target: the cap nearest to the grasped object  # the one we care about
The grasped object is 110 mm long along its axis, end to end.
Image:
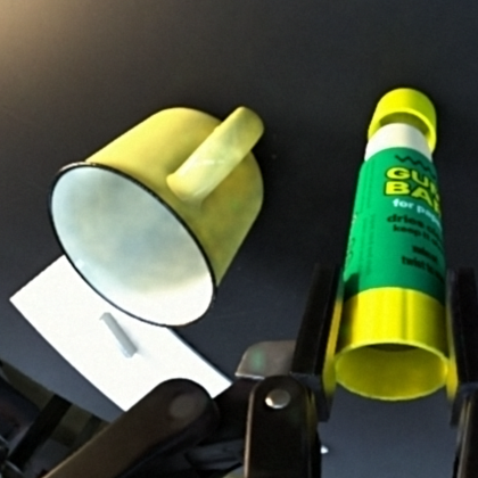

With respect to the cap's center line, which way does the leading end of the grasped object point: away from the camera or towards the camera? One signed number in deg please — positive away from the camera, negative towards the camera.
-4
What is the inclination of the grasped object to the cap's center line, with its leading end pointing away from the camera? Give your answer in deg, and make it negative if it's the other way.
-4
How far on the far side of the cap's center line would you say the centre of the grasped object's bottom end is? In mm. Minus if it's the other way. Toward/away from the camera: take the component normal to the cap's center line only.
-1.5
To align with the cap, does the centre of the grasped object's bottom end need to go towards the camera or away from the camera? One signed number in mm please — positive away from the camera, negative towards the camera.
1.5
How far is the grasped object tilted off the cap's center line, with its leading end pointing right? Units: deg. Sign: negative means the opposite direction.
-4
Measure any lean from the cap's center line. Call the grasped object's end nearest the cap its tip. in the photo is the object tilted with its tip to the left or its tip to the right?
left
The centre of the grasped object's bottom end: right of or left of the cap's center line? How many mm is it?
0.4 mm left
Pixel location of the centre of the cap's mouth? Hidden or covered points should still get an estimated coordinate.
[401, 139]
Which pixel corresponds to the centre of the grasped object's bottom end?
[399, 148]
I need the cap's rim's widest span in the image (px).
61
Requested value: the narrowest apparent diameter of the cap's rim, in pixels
54
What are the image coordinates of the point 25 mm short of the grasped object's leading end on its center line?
[398, 181]
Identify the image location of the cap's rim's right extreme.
[431, 144]
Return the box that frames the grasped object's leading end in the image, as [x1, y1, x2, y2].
[370, 122, 427, 172]
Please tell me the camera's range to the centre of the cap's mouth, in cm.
21.4 cm
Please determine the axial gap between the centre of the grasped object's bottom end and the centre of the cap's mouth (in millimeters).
12.5
